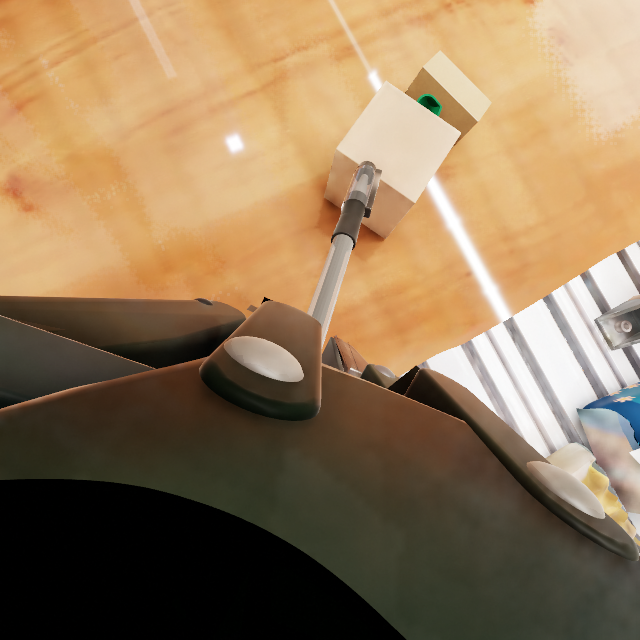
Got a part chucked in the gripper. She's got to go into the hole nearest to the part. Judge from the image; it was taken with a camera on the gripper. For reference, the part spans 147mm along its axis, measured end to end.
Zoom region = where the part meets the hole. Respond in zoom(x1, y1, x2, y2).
zoom(250, 20, 490, 260)
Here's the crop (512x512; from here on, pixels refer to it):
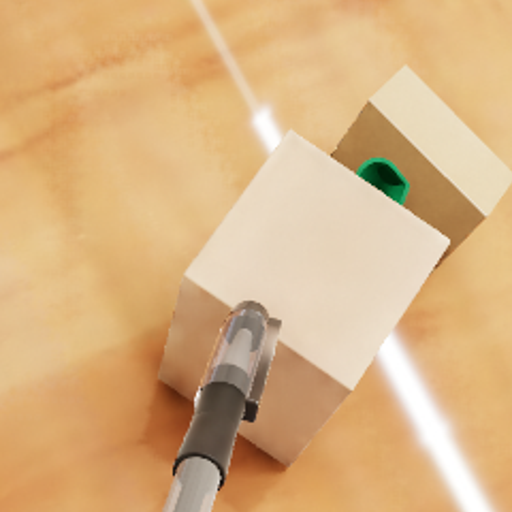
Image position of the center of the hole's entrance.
(381, 186)
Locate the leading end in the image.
(254, 320)
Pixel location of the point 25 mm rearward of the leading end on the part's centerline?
(238, 371)
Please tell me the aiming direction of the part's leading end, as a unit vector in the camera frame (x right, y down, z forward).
[0.24, -0.75, 0.61]
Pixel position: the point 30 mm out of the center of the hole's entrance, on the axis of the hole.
(346, 224)
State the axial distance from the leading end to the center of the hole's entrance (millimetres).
104.6
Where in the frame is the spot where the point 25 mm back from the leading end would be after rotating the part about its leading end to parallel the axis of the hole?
(209, 370)
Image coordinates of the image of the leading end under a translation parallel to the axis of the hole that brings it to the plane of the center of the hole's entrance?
(395, 165)
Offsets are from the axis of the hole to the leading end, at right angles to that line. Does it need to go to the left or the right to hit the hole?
left
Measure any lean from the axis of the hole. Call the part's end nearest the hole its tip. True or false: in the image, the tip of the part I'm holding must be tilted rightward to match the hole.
True
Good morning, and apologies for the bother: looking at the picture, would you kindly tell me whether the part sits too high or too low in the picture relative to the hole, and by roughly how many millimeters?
Too high, by 7.3 mm
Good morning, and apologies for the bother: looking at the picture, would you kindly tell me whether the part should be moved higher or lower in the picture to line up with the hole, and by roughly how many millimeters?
Lower, by 7.3 mm
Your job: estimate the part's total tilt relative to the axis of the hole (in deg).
17
